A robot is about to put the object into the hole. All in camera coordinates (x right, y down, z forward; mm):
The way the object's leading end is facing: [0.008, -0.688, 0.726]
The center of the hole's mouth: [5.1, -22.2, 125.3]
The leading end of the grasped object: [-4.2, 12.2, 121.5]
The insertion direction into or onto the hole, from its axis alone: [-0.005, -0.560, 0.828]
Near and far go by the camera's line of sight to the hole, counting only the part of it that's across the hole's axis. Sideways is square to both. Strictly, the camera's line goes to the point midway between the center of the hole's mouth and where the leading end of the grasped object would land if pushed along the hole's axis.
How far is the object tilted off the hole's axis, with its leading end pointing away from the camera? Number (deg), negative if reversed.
-9
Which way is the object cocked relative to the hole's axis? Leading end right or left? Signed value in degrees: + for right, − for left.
1
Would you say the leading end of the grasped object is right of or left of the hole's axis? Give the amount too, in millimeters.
left, 9.8 mm
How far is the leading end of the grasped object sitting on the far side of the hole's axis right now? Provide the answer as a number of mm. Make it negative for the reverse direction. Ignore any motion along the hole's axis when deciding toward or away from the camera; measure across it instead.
26.2
